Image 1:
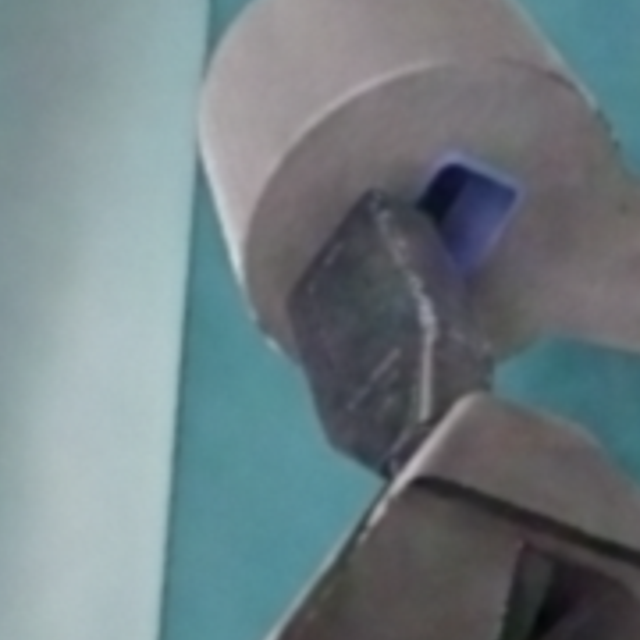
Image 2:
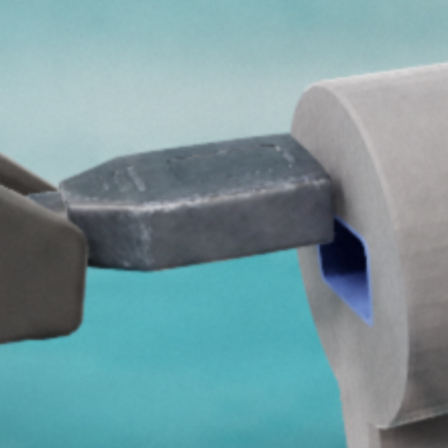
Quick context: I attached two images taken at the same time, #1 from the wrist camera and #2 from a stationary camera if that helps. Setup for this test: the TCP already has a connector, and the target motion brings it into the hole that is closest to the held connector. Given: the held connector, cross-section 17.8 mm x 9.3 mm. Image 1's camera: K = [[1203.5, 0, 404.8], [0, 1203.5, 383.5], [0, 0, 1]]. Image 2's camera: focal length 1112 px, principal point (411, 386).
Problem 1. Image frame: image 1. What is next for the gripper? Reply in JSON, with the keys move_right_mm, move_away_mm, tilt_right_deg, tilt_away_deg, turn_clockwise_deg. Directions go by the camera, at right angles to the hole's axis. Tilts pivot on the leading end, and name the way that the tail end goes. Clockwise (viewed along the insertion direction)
{"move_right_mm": 9.0, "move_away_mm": 4.4, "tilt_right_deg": 1, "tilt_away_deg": 1, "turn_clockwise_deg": -7}

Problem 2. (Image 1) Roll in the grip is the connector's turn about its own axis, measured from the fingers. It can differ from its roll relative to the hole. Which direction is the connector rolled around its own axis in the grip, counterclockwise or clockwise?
clockwise
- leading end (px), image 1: (355, 258)
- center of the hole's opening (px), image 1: (440, 244)
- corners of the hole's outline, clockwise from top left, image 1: (443, 159), (523, 188), (436, 319), (358, 297)
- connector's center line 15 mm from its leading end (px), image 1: (390, 347)
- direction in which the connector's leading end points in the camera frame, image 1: [-0.26, -0.66, 0.71]
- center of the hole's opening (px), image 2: (342, 260)
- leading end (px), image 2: (313, 185)
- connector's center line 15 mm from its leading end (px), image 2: (197, 203)
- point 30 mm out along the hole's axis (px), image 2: (105, 308)
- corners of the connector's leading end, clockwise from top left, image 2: (290, 128), (335, 175), (338, 246), (294, 194)
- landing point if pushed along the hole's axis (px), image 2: (325, 183)
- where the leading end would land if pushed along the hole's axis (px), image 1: (352, 250)

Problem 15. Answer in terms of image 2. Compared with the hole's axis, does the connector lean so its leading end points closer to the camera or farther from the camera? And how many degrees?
1 degree farther
